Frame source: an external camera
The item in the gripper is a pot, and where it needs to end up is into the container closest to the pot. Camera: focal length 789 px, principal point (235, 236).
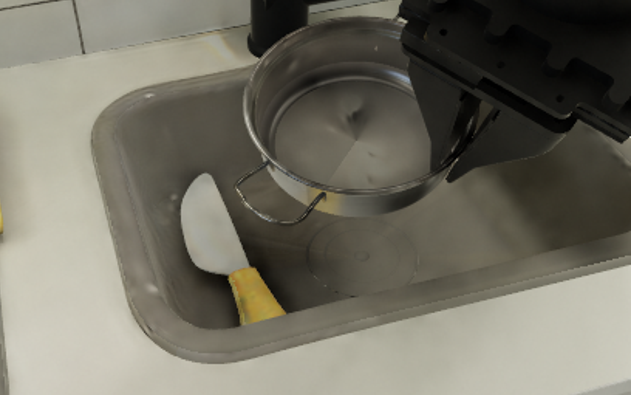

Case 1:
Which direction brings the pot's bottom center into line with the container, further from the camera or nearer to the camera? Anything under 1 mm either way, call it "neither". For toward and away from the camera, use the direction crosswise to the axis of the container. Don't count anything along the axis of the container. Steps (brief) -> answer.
Bottom at (356, 142), container at (365, 152)
Gap along the axis ≈ 9.0 mm
Pushed straight in, it lands at (354, 157)
Its miss has a component of 6.4 px nearer to the camera
Scale that way ≈ 1.37 px/mm
Offset = 6.4 / 1.37 = 4.7 mm
Answer: further
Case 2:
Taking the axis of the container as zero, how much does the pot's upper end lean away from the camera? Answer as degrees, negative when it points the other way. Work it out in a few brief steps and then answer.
If it were straight, the pot would be seen about 52° from end-on
It's seen about 39° from end-on
Its upper end leans 52 - 39 = 13° nearer to the camera, so its bottom points further from the camera
Answer: -13
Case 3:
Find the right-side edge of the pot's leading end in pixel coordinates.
(448, 149)
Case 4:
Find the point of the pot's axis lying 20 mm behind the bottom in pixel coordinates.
(358, 113)
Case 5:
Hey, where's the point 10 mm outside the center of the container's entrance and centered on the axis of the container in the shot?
(367, 135)
